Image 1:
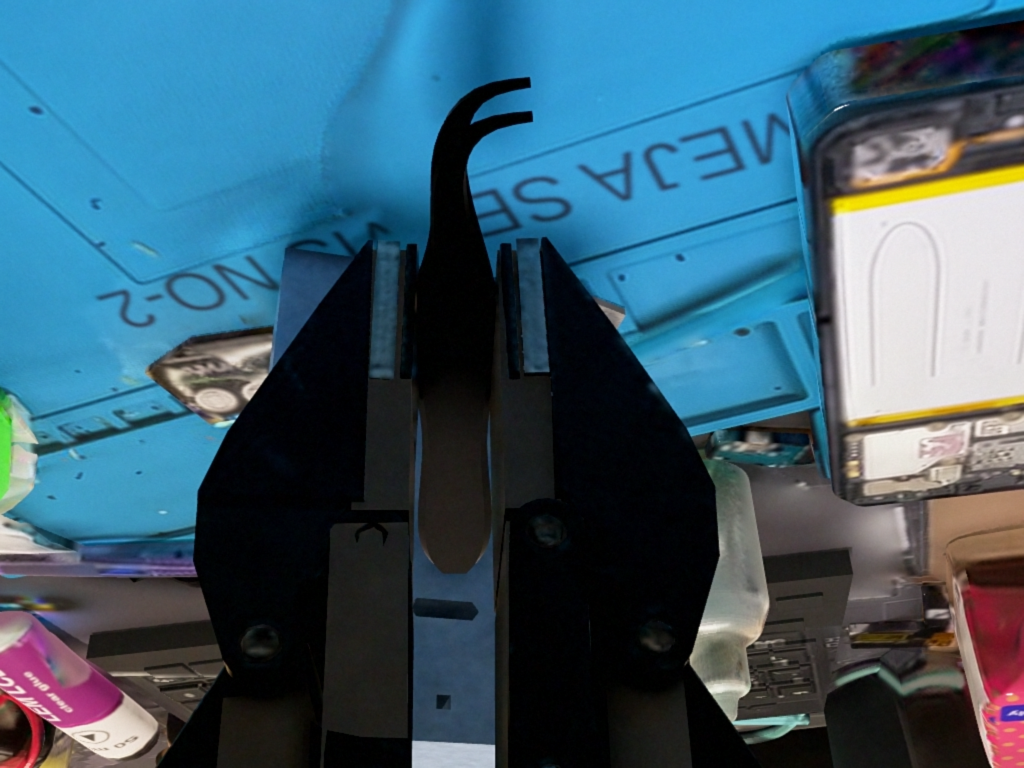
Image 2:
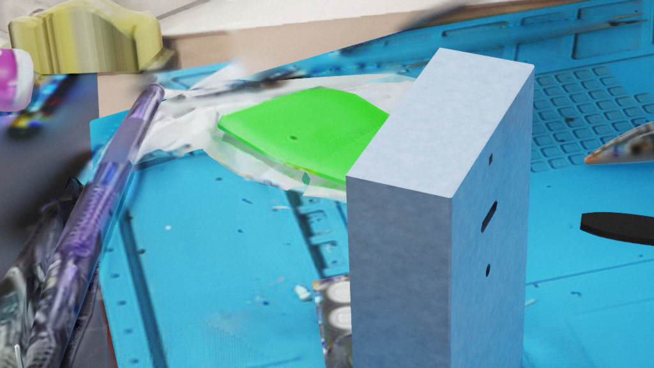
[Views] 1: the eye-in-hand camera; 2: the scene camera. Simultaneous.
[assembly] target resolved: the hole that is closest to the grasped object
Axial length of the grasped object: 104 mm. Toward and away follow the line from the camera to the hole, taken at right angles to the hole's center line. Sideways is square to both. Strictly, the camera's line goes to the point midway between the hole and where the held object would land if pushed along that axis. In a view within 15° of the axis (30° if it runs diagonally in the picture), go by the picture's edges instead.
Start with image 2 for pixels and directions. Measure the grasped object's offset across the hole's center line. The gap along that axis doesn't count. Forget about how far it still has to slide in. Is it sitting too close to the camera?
No

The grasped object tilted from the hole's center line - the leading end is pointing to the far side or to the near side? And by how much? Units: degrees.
near side, 11.7 deg

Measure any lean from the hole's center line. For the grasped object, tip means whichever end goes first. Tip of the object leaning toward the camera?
Yes

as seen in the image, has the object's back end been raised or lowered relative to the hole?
it's been raised.

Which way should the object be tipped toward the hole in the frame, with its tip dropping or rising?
rising
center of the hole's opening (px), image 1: (444, 609)
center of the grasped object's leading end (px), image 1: (454, 568)
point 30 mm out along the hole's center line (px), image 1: (480, 543)
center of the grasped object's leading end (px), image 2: (580, 221)
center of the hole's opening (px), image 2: (489, 216)
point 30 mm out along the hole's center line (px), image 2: (599, 240)
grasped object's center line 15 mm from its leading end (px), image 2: (638, 229)
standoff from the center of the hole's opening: 24 mm
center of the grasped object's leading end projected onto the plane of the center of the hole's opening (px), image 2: (493, 202)
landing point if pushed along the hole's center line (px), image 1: (427, 619)
